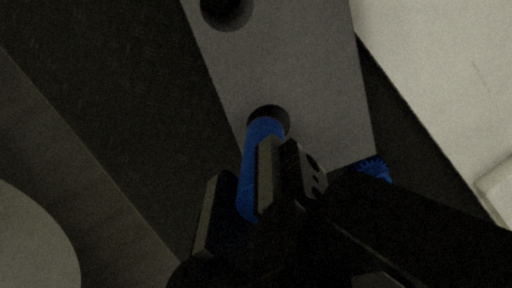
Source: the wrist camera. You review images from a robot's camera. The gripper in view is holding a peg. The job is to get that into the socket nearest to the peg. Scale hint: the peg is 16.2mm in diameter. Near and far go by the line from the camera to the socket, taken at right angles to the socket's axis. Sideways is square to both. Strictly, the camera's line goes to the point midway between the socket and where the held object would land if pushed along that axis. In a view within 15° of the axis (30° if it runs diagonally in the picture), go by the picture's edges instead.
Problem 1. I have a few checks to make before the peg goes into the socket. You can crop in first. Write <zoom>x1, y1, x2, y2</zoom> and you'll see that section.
<zoom>200, 40, 330, 170</zoom>
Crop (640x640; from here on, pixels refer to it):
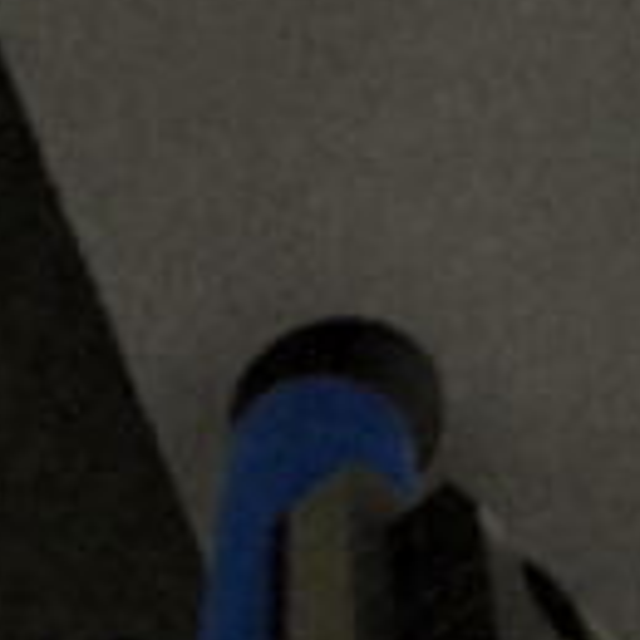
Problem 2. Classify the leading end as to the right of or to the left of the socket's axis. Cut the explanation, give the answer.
left
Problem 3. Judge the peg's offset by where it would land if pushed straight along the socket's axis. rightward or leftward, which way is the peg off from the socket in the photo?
leftward
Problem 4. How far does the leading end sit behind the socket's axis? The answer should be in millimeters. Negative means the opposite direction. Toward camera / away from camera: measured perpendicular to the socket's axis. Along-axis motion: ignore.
-3.0
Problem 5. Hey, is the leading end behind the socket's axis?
no
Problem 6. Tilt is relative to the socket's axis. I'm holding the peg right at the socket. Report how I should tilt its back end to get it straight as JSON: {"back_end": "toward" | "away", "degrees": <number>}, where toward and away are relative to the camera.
{"back_end": "away", "degrees": 5.4}
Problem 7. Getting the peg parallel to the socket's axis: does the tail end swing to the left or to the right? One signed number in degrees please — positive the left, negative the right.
-12.2
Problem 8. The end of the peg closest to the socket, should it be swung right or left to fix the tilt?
It should be swung left.
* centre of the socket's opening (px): (336, 420)
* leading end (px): (322, 458)
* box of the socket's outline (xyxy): [226, 317, 445, 518]
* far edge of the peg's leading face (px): (355, 534)
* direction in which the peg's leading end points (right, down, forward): [0.05, -0.48, 0.87]
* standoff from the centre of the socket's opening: 10.3 mm
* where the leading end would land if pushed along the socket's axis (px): (299, 406)
